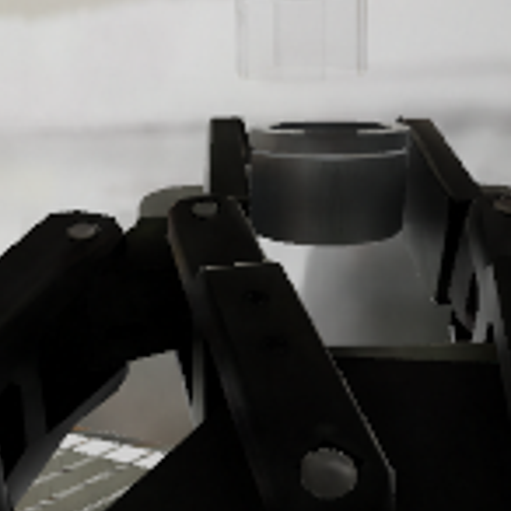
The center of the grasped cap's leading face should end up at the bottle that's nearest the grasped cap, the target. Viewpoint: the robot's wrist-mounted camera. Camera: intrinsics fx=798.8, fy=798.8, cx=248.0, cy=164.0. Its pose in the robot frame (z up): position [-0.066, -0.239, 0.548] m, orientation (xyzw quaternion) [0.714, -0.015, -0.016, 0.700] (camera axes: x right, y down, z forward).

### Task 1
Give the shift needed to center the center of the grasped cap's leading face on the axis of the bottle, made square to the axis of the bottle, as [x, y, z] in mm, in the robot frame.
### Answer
[-5.2, -0.7, 0.0]

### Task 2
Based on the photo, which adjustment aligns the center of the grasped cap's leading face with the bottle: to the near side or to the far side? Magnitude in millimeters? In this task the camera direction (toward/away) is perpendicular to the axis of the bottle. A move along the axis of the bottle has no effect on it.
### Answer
Can't tell exactly from this view: probably between 3.0 mm to the near side and 19.0 mm to the far side. I'd look again from closer, or from another side.

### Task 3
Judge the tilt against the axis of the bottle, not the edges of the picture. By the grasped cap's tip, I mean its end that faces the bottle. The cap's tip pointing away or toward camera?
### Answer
toward

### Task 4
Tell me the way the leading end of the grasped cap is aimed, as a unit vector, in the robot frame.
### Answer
[0.00, 0.14, -0.99]

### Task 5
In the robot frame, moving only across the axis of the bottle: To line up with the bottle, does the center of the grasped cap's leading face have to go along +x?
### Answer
no

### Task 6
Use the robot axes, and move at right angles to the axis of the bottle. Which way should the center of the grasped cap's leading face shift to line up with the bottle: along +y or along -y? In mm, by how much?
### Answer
Hard to tell from this view: probably between 13.0 mm -y and 8.0 mm +y. A closer look or another angle would help.

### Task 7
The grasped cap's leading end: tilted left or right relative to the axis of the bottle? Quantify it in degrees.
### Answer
0°
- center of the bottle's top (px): [301, 75]
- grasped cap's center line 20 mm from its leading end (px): [328, 228]
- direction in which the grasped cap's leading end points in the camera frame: [-0.01, -0.99, -0.12]
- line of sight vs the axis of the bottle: 83°
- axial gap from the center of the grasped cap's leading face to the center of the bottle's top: 9.9 mm
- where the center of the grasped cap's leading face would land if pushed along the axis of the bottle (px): [328, 75]
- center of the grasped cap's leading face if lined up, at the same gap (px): [301, 126]
